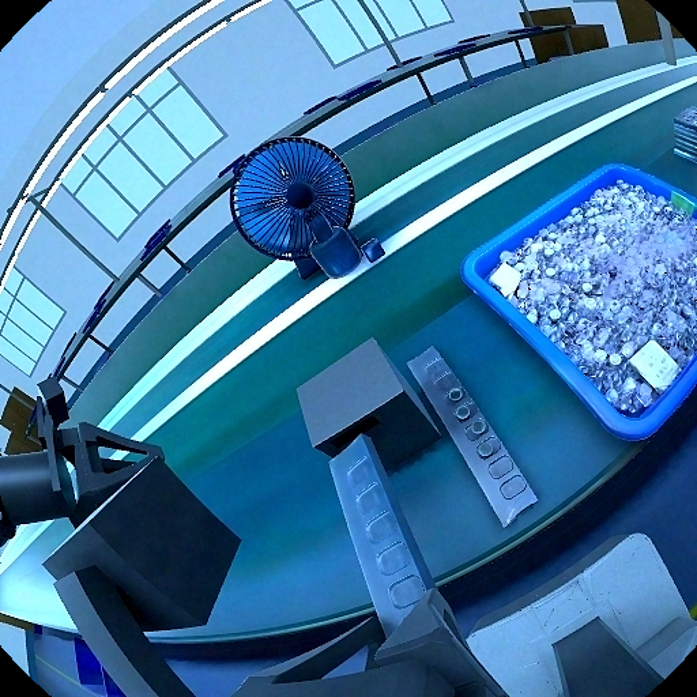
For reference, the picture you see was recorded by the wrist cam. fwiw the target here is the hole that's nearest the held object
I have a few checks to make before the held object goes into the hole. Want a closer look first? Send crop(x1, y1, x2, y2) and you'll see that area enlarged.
crop(260, 400, 520, 660)
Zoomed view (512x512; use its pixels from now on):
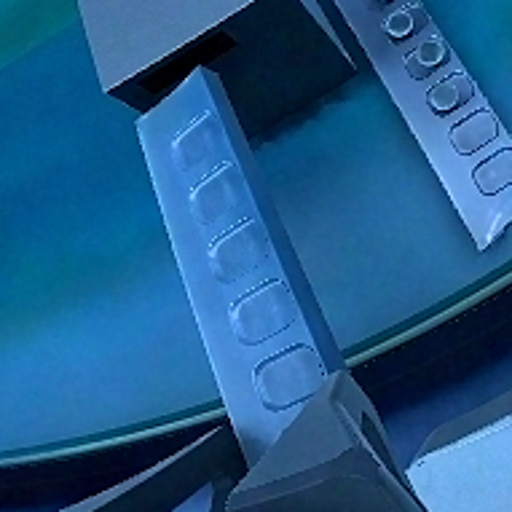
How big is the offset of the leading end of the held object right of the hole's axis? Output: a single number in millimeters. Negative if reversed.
-8
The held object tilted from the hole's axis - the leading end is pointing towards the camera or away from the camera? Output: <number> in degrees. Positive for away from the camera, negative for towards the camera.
8
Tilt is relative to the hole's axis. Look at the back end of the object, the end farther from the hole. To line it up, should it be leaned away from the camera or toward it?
Away
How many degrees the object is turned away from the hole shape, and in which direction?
13° counterclockwise
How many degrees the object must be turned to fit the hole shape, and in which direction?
13° clockwise
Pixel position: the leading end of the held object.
(175, 97)
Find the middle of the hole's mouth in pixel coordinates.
(186, 64)
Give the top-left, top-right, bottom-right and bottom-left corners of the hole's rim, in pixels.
(134, 83), (222, 29), (238, 44), (154, 94)
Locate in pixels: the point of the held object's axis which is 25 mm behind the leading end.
(196, 155)
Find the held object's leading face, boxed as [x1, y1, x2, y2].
[133, 63, 218, 128]
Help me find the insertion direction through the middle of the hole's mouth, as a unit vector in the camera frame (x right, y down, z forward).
[-0.30, -0.63, 0.72]
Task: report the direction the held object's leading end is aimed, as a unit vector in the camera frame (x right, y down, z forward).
[-0.26, -0.53, 0.80]
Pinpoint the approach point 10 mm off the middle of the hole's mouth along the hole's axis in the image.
(195, 86)
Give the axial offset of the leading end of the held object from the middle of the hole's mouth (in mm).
11
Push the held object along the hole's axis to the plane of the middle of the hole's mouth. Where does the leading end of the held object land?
(165, 72)
